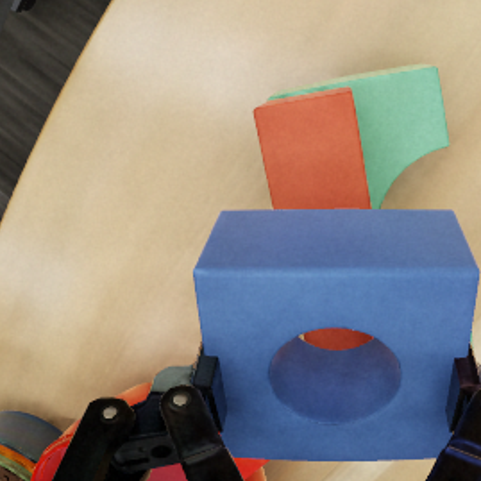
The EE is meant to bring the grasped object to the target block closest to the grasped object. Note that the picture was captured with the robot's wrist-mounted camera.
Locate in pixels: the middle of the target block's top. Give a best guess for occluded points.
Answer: [338, 288]

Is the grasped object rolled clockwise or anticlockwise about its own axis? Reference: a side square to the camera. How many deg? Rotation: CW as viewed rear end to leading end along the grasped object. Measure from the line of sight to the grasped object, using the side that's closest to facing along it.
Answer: 1° anticlockwise

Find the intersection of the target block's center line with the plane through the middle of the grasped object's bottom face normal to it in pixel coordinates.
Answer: [338, 320]

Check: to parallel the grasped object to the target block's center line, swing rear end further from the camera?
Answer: no

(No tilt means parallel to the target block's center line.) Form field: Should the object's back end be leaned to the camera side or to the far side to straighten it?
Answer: The back end should be leaned 9° to the camera side.

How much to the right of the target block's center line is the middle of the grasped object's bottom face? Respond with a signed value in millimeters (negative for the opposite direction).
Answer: -0.5

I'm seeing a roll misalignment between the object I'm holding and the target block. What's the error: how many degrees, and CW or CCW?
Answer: 11° CW

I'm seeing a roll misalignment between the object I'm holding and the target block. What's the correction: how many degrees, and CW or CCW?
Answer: 11° CCW

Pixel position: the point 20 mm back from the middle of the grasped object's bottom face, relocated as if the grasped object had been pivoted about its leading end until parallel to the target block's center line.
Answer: [337, 335]

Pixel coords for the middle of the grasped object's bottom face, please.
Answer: [337, 307]

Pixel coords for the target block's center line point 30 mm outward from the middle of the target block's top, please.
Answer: [338, 324]

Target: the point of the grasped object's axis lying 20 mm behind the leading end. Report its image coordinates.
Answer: [336, 343]

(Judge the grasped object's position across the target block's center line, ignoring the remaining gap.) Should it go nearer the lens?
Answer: No

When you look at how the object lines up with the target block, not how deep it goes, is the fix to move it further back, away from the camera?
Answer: Yes

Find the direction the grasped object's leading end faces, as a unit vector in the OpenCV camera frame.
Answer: [0.03, -0.43, 0.90]

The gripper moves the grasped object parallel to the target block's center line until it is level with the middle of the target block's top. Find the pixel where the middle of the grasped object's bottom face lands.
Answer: [337, 276]
